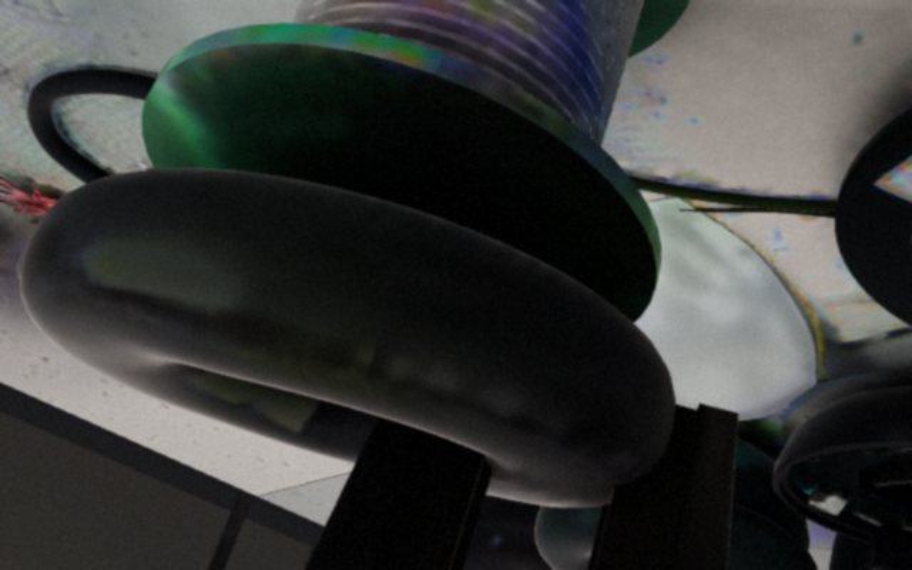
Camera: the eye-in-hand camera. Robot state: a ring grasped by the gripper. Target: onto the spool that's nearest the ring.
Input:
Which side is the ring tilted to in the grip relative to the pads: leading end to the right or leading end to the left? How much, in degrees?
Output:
left, 1°
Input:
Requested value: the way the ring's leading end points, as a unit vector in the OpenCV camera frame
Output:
[0.26, -0.93, 0.25]
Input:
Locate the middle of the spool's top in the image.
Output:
[393, 227]
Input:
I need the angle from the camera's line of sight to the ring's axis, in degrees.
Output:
77°
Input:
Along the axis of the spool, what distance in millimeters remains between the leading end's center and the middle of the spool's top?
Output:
9.5 mm
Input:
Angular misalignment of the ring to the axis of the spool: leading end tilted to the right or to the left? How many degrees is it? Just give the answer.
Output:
left, 4°
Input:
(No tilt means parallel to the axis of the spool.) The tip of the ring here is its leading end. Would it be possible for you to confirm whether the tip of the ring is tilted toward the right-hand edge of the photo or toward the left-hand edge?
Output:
It is tilted toward the left-hand edge.
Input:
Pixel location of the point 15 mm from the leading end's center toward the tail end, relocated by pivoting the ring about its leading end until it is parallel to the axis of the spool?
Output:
[331, 391]
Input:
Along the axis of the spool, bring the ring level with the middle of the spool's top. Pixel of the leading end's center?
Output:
[390, 236]
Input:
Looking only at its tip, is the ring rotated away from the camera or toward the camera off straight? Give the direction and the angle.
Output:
Toward the camera, 11°
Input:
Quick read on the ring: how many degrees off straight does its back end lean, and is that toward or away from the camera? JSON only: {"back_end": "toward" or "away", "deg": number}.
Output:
{"back_end": "away", "deg": 11}
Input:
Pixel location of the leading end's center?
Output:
[368, 293]
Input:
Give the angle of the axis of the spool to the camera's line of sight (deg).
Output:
63°
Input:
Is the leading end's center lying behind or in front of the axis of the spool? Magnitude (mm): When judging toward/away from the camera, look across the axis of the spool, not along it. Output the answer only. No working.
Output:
behind, 2.9 mm
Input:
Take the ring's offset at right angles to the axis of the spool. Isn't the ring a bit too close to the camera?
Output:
No
